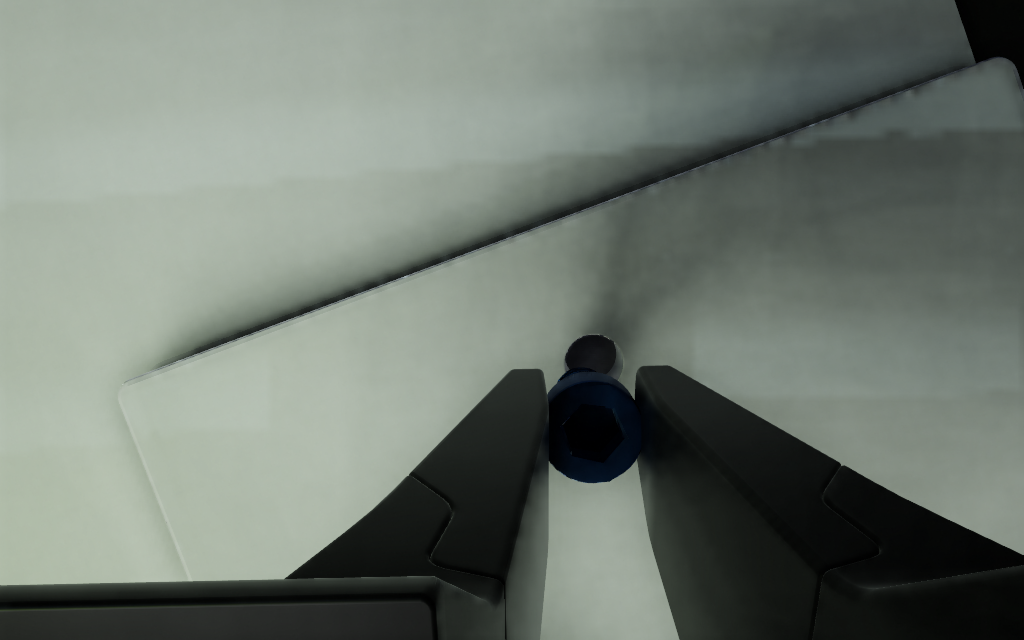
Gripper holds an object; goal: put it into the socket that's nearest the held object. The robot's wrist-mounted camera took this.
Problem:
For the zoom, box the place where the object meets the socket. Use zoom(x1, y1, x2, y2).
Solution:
zoom(480, 280, 660, 460)
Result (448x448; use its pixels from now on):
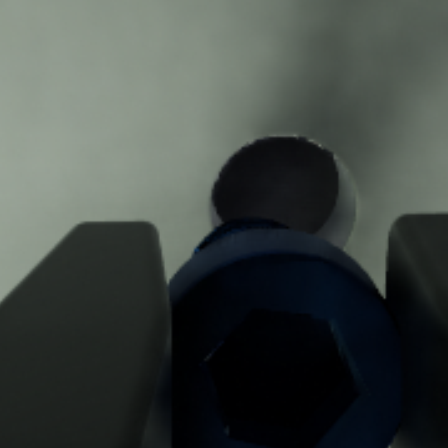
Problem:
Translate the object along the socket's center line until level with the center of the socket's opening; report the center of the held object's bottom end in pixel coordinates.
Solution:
(249, 270)
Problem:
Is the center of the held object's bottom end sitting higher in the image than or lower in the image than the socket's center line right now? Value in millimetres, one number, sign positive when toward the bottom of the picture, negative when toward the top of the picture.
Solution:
4
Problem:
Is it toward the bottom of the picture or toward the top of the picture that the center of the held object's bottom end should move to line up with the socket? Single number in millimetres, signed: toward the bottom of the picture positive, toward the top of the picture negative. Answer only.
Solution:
-4
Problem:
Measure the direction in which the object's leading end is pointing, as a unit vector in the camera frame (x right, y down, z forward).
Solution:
[0.03, -0.09, 1.00]
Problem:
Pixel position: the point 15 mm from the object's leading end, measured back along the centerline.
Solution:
(264, 327)
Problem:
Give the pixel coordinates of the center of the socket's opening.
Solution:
(283, 207)
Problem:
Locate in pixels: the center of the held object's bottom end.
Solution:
(251, 281)
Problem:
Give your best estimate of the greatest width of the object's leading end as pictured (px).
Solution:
133
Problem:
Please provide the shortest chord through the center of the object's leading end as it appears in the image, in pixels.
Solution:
130
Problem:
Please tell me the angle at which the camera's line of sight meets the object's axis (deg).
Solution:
10
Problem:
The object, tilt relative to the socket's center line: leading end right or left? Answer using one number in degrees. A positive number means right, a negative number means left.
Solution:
-1
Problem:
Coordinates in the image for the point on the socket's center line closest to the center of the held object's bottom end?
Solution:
(286, 215)
